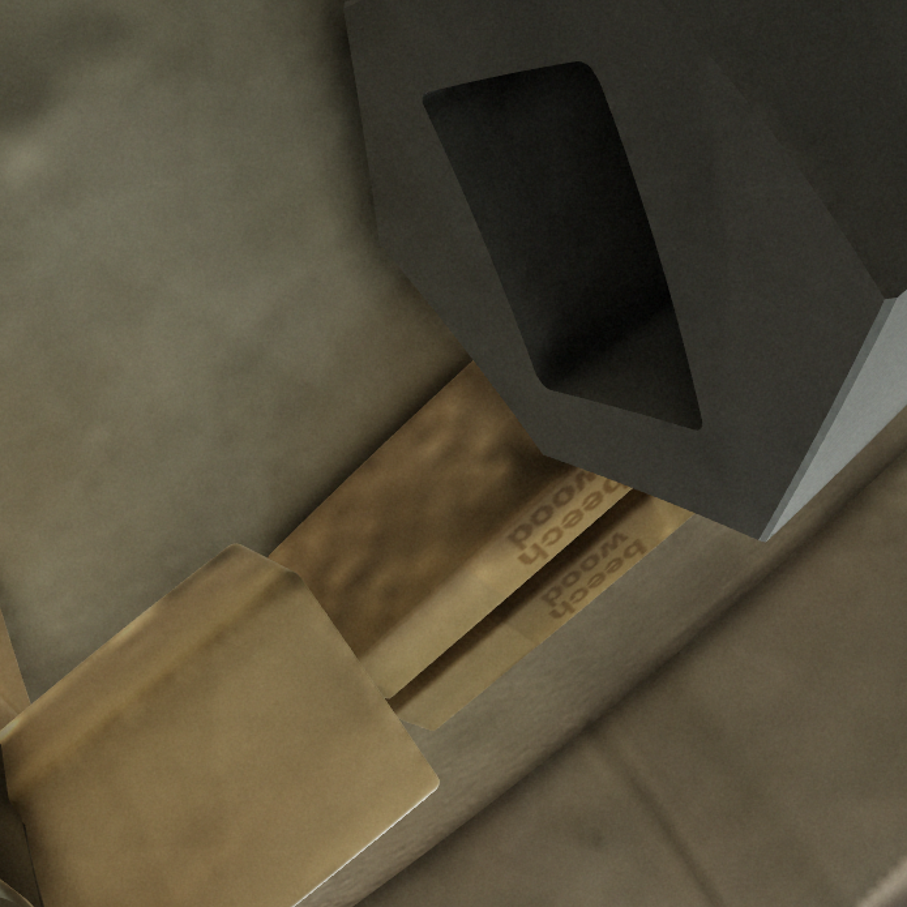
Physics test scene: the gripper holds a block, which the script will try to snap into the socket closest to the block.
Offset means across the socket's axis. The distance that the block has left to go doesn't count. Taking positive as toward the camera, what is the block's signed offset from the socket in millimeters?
-16.0 mm

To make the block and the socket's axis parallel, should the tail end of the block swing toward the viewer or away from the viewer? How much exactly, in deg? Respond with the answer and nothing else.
0 degrees

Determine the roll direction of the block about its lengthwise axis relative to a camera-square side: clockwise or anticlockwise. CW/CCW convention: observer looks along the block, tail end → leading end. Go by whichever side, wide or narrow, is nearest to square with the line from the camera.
clockwise

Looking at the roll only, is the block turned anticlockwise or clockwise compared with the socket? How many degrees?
anticlockwise, 8 degrees

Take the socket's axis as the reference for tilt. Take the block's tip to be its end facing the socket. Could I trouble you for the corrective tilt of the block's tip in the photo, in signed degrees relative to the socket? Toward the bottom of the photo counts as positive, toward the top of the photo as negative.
+2°

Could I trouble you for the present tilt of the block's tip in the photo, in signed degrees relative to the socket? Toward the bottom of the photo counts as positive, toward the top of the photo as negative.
-2°

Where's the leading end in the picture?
(340, 660)

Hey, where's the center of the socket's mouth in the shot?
(563, 251)

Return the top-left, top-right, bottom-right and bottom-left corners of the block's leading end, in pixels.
(232, 535), (297, 568), (447, 787), (370, 725)

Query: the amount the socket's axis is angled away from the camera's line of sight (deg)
53 degrees

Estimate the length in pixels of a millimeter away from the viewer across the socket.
7.2

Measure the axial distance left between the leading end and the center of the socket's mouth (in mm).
32.4 mm

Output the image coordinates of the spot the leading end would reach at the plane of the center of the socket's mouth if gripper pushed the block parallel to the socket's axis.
(597, 459)

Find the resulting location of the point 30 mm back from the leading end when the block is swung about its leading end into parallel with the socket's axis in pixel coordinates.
(73, 874)
